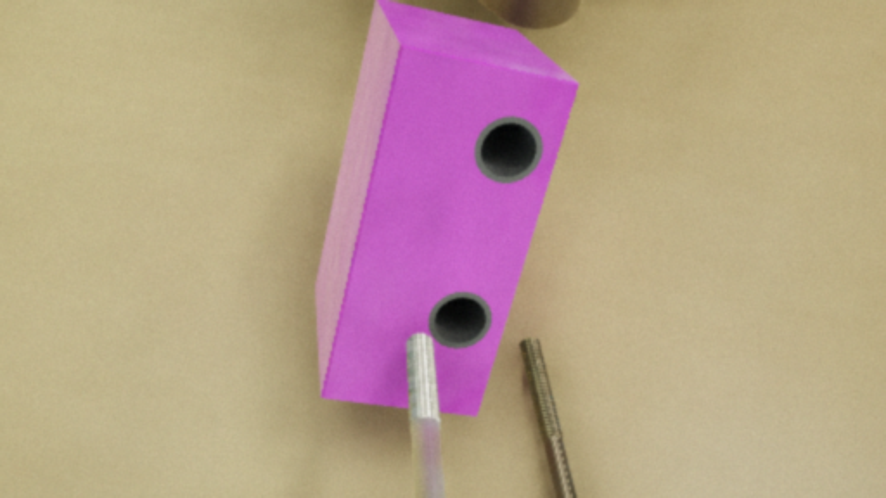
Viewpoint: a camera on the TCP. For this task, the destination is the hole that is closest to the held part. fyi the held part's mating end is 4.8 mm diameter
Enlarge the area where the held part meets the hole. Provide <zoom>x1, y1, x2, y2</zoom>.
<zoom>350, 270, 560, 480</zoom>
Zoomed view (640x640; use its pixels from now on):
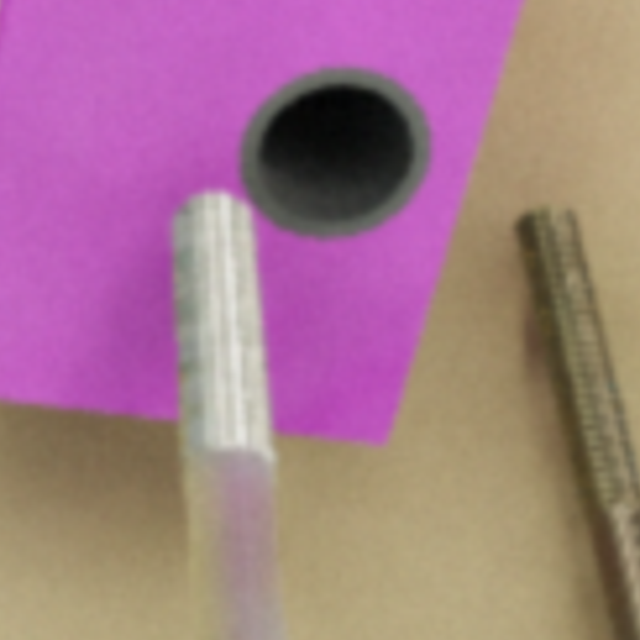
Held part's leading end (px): [212, 221]
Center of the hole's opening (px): [335, 154]
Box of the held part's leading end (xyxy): [171, 185, 253, 256]
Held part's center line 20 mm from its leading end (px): [226, 430]
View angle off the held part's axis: 32 degrees
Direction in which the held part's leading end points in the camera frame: [-0.06, -0.44, 0.90]
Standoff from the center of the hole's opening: 3 mm
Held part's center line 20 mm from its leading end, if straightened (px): [262, 420]
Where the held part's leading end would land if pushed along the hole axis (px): [206, 197]
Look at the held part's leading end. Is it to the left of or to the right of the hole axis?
Left
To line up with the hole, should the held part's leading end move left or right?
Right
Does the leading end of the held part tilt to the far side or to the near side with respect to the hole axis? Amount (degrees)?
0 degrees
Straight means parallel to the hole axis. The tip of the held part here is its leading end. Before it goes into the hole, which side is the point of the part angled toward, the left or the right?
It's angled toward the right.
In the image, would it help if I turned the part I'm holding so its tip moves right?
No
